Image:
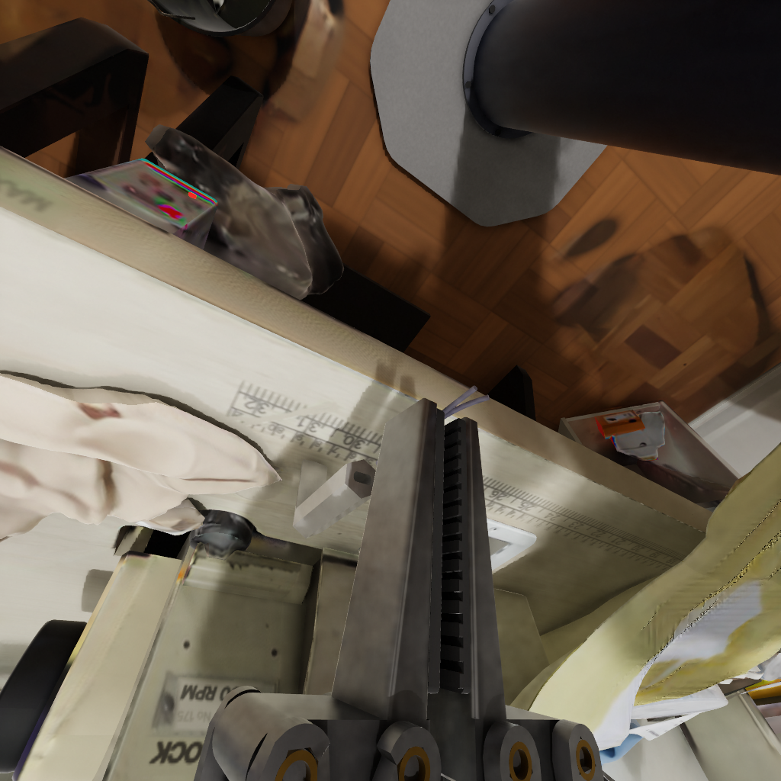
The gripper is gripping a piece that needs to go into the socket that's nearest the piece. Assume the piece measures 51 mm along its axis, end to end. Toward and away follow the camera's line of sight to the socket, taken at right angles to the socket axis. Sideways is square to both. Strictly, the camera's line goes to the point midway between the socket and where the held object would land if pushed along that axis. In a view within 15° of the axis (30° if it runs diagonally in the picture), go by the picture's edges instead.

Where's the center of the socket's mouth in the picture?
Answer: (362, 478)
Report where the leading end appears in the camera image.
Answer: (378, 466)
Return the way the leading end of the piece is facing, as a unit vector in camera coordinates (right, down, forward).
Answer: [-0.54, 0.54, 0.64]
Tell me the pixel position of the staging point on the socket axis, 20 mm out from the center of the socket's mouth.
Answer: (391, 455)
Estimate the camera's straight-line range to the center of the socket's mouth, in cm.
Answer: 13.6 cm
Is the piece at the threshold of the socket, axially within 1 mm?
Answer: No
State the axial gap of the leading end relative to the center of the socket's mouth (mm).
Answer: 8.6 mm
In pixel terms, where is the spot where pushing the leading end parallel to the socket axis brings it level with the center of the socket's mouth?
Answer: (366, 475)
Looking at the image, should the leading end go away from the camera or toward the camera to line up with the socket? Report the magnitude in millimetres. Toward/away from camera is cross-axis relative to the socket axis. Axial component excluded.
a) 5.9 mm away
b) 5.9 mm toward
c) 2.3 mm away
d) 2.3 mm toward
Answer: d
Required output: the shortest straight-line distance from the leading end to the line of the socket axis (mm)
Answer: 2.3 mm
